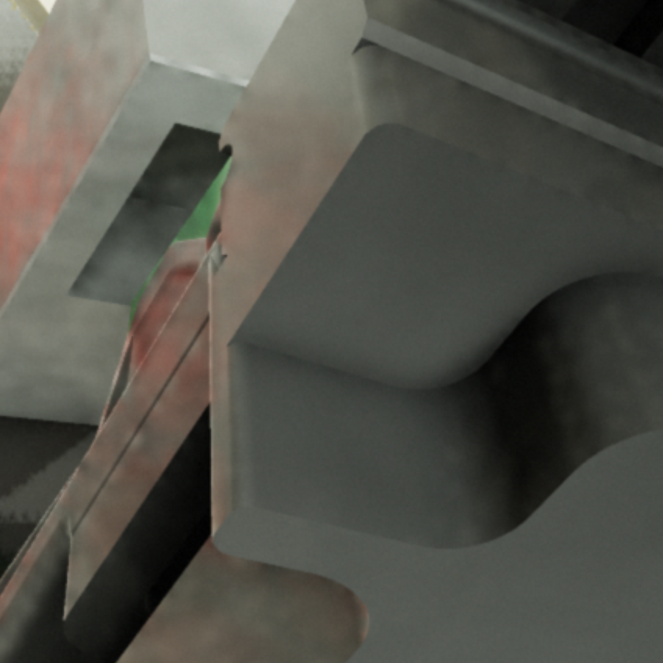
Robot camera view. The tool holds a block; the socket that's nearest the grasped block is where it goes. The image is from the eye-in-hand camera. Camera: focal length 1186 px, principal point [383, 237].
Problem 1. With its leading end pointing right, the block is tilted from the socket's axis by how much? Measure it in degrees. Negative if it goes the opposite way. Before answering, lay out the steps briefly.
Leading end at [267, 258]
10 mm back along its center line: [263, 317]
If it were straight, that would be at [277, 316]
The difference has a component of 14.2 px left
At about 7.35 px/mm, that's 14.2 / 7.35 = 1.9 mm
Its rear end leans asin(1.9 / 10) = 11° that way, so its leading end points right
=> 11
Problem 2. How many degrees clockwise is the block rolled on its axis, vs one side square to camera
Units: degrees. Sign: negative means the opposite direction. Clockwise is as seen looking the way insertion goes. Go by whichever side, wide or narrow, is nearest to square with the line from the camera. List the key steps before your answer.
Across its leading end, its midline runs from [179, 231] to [349, 284]
Square to the camera, that would run from [173, 252] to [359, 264]
So it's rolled about 22° clockwise
=> 22
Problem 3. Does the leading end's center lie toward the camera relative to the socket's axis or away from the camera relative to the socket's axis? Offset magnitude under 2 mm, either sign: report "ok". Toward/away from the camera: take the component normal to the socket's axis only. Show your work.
Leading end at [267, 258], socket at [206, 233]
Gap along the axis ≈ 6.8 mm
Pushed straight in, it lands at [260, 221]
Its miss has a component of 3.8 px toward the camera
Scale that way ≈ 4.2 px/mm
Offset = 3.8 / 4.2 = 0.9 mm
=> ok
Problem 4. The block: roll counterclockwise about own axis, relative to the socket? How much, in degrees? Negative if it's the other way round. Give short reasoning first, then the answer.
Across its leading end, its midline runs from [179, 231] to [349, 284]
Matched to the socket, that would run from [181, 228] to [347, 286]
So it's rolled about 3° counterclockwise
=> 3
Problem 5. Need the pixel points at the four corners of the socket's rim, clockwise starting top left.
[175, 122], [355, 167], [231, 321], [65, 295]
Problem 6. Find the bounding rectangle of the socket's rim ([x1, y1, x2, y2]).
[65, 122, 355, 321]
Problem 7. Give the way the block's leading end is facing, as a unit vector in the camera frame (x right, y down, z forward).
[0.00, -0.79, 0.61]
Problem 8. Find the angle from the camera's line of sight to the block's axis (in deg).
53 deg
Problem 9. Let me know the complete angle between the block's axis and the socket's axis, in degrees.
11 deg
